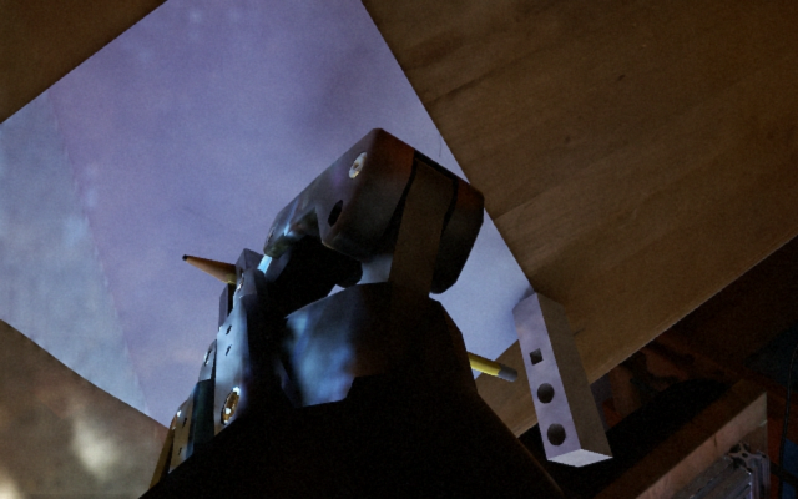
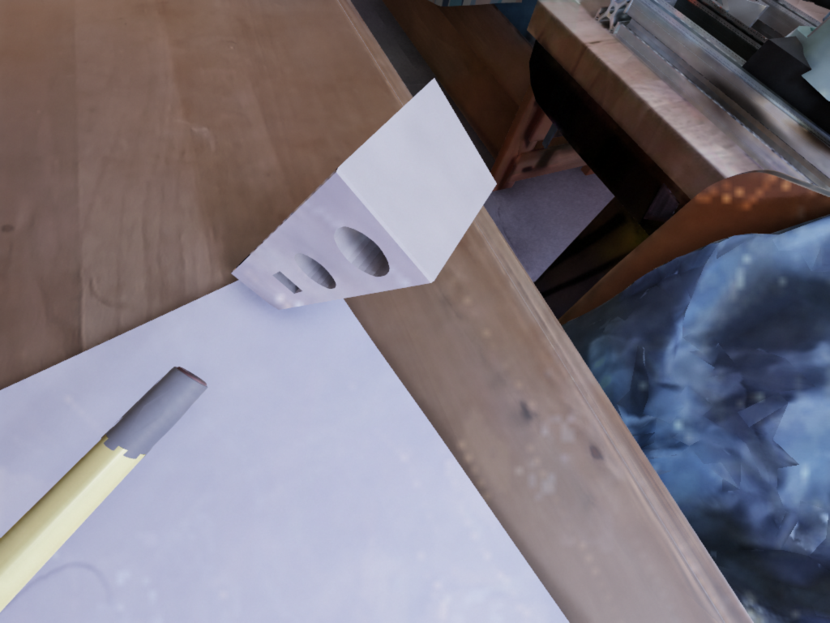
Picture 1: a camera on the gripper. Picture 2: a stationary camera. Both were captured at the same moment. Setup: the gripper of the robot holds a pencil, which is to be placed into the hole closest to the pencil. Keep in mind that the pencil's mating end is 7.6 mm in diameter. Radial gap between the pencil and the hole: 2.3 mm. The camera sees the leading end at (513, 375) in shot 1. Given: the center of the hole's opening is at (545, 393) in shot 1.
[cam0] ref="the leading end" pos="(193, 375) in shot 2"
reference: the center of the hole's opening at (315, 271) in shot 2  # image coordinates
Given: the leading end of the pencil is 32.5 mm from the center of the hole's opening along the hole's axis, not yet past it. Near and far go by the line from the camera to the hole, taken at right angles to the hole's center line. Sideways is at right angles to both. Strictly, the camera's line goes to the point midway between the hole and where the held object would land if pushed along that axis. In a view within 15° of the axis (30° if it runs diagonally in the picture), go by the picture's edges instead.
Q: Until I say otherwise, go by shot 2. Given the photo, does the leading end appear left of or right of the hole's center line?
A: left
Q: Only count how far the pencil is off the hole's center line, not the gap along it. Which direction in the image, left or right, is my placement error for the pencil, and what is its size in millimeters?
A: Left, 4.1 mm
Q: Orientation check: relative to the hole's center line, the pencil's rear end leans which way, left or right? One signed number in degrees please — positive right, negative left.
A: -1
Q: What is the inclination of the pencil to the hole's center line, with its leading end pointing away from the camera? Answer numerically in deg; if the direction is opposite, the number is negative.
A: 0
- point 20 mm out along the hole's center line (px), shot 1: (523, 385)
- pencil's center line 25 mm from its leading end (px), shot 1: (481, 364)
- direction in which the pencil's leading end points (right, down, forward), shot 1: [0.79, 0.38, 0.49]
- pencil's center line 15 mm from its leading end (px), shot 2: (124, 446)
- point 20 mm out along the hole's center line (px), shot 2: (257, 336)
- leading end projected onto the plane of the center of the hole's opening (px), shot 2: (300, 261)
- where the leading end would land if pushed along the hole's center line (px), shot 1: (550, 388)
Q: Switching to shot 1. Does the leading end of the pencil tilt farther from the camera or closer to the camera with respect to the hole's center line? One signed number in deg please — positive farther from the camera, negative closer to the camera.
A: 1
